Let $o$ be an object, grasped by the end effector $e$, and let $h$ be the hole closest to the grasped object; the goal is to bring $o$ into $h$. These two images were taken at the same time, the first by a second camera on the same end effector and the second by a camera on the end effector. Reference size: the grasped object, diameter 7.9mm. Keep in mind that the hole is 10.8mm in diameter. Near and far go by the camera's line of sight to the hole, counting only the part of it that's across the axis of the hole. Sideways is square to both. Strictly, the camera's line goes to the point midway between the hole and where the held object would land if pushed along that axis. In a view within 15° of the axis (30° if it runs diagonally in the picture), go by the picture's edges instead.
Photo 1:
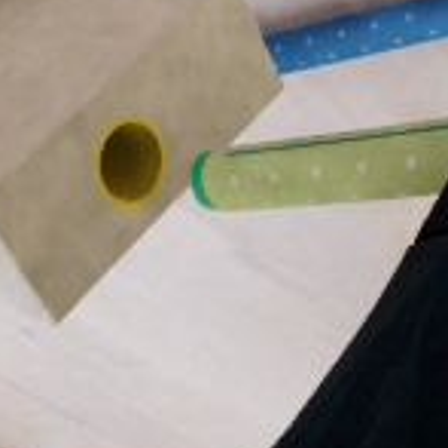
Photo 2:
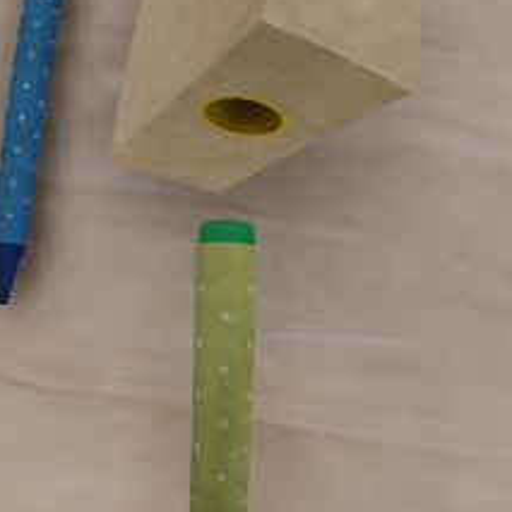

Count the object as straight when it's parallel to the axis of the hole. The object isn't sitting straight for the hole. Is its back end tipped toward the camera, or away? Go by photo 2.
Away
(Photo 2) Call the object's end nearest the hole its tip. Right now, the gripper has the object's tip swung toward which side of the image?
Left
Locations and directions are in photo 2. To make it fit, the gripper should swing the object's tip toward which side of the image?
Right
